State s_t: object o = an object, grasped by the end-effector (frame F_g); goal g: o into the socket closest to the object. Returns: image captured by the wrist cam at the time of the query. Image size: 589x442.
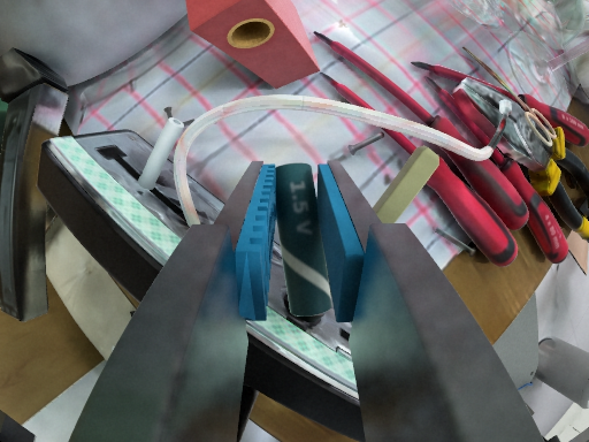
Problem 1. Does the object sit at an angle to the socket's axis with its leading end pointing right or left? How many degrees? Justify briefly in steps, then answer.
Leading end at [290, 168]
30 mm back along its center line: [304, 260]
If it were straight, that would be at [315, 257]
The difference has a component of 11.4 px left
At about 3.13 px/mm, that's 11.4 / 3.13 = 3.6 mm
Its back end leans asin(3.6 / 30) = 7° that way, so its leading end points right
Final answer: Right, 7°

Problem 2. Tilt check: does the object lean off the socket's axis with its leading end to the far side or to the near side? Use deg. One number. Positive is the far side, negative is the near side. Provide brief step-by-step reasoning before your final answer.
If it were straight, the object would be seen about 80° from end-on
It's seen about 75° from end-on
Its back end leans 80 - 75 = 5° to the near side, so its leading end points to the far side
Final answer: 5
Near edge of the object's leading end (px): [289, 162]
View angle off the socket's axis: 51°
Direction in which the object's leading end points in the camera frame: [-0.14, -0.99, 0.07]
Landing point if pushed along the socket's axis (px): [252, 36]
